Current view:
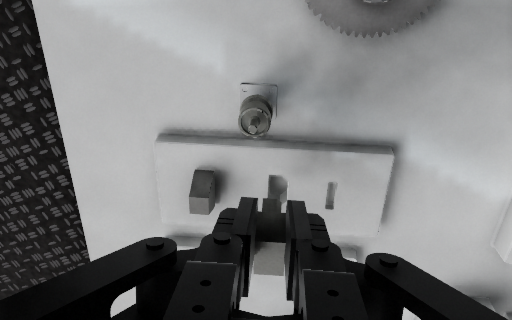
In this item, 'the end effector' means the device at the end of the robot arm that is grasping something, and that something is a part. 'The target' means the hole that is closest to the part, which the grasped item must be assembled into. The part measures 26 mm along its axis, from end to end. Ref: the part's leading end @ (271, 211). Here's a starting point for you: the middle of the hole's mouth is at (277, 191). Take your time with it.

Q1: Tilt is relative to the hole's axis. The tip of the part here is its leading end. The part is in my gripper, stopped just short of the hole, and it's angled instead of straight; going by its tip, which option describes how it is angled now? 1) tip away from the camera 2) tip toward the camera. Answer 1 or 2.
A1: 2
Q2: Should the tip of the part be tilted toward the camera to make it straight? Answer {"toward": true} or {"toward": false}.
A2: {"toward": false}
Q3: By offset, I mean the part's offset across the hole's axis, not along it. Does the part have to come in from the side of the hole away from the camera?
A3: No
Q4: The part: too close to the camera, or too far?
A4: Too close
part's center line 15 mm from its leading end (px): (270, 238)
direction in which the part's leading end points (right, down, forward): [0.07, -0.63, 0.78]
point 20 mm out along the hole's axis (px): (276, 214)
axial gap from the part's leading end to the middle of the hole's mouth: 25.4 mm
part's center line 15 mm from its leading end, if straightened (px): (270, 233)
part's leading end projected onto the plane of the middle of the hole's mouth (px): (273, 182)
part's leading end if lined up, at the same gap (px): (276, 221)
